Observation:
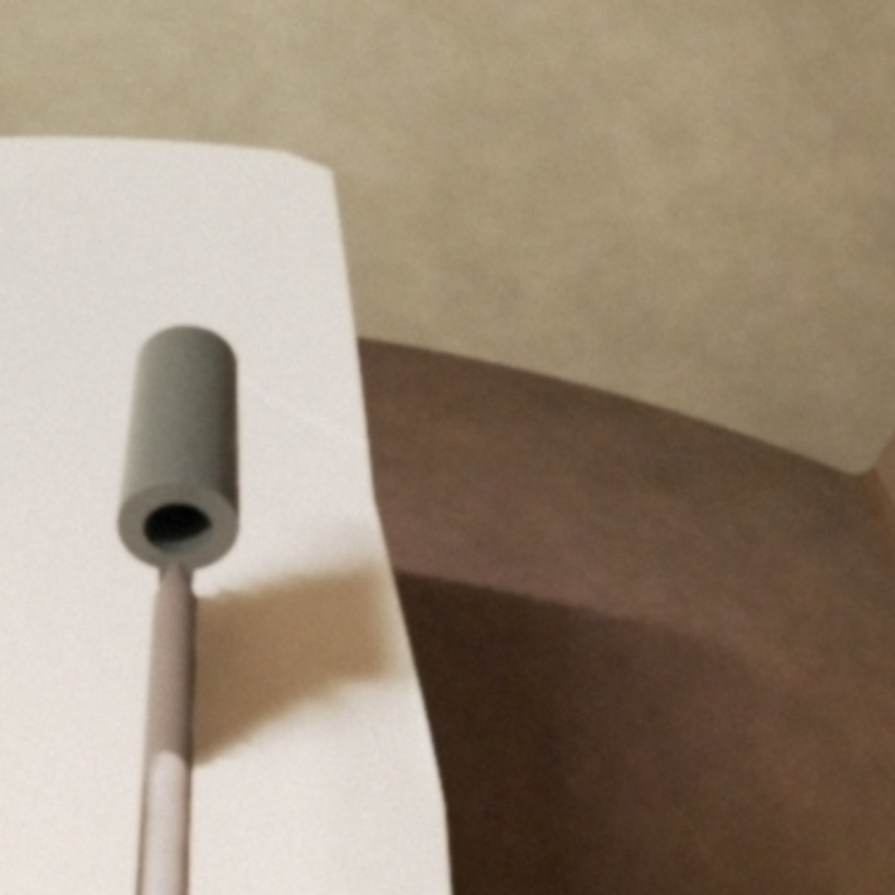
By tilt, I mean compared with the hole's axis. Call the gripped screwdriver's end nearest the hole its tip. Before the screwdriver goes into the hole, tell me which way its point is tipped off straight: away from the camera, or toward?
Away
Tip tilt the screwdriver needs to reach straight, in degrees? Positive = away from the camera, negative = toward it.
-1.8°
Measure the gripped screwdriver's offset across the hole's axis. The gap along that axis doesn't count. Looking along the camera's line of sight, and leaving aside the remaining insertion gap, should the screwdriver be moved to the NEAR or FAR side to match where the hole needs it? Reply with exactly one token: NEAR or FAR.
NEAR
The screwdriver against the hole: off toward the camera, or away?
away
